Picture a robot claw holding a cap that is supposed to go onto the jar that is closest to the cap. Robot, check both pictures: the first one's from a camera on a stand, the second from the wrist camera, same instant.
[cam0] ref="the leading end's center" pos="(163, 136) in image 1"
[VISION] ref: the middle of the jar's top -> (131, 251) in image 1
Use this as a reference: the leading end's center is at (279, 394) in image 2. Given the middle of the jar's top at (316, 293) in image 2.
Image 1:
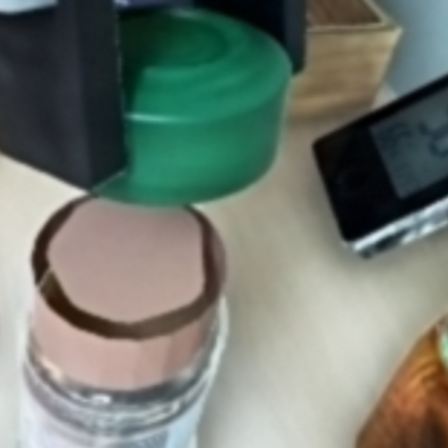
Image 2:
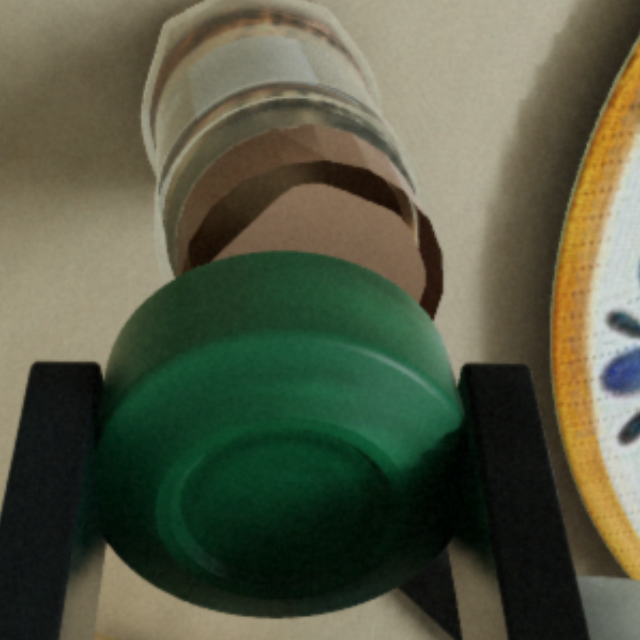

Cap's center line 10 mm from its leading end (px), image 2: (281, 452)

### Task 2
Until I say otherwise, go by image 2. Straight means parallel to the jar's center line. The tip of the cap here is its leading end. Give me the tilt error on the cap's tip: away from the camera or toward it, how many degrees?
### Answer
Toward the camera, 10°
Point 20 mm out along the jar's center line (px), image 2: (336, 362)
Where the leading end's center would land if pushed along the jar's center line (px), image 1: (149, 224)
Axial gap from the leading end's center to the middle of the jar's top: 23.1 mm
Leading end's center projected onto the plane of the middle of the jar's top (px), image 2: (263, 311)

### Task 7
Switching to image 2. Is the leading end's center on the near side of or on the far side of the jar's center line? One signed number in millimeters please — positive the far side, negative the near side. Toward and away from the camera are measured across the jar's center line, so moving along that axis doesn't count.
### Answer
0.7
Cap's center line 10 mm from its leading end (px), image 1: (164, 85)

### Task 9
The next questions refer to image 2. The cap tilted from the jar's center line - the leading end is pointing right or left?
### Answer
Right
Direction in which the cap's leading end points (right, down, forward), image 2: [-0.05, -0.59, 0.81]
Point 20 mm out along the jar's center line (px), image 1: (141, 175)

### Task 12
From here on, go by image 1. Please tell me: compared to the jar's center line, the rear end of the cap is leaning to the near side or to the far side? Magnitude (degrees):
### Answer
10° to the far side

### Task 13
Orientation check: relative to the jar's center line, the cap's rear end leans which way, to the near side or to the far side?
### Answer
Far side
